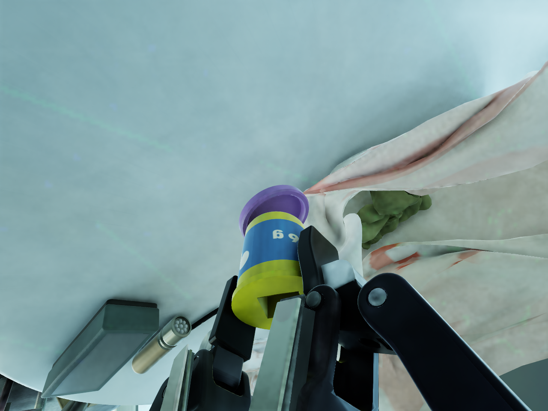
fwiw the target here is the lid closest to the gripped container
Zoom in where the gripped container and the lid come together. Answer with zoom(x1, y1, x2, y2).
zoom(210, 150, 370, 310)
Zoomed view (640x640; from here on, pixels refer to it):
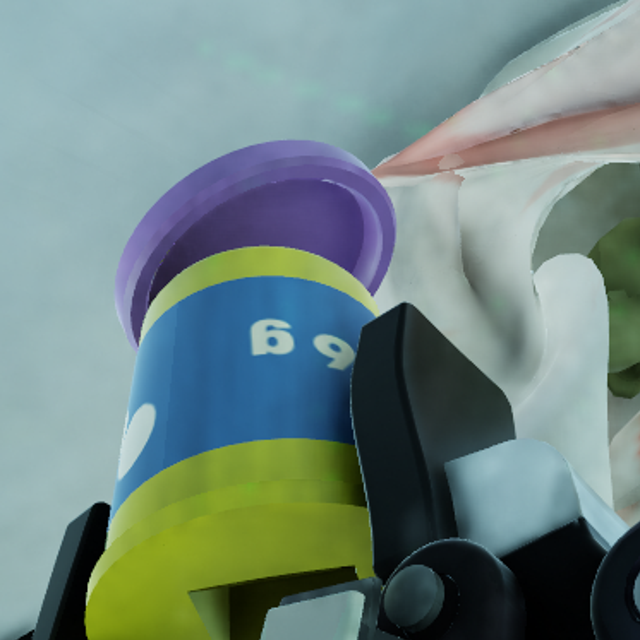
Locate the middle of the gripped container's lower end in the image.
[261, 336]
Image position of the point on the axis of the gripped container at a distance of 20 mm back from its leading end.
[266, 438]
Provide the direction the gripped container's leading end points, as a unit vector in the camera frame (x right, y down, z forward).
[-0.03, -0.61, 0.79]
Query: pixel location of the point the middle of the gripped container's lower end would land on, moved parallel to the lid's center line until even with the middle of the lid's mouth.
[231, 281]
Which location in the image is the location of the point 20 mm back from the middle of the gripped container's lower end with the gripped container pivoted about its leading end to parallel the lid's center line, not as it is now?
[316, 435]
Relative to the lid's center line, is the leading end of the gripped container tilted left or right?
Right
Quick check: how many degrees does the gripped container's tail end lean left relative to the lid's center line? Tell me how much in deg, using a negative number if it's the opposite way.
18
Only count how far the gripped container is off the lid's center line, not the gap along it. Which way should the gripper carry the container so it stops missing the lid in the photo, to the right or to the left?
It should carry it to the right.
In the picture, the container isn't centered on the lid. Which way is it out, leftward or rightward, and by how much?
Leftward, 5.2 mm
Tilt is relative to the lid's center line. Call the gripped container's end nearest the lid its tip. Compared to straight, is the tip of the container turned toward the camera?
No
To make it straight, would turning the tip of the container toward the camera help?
Yes
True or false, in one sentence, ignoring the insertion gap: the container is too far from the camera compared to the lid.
False, it is not too far from the camera.
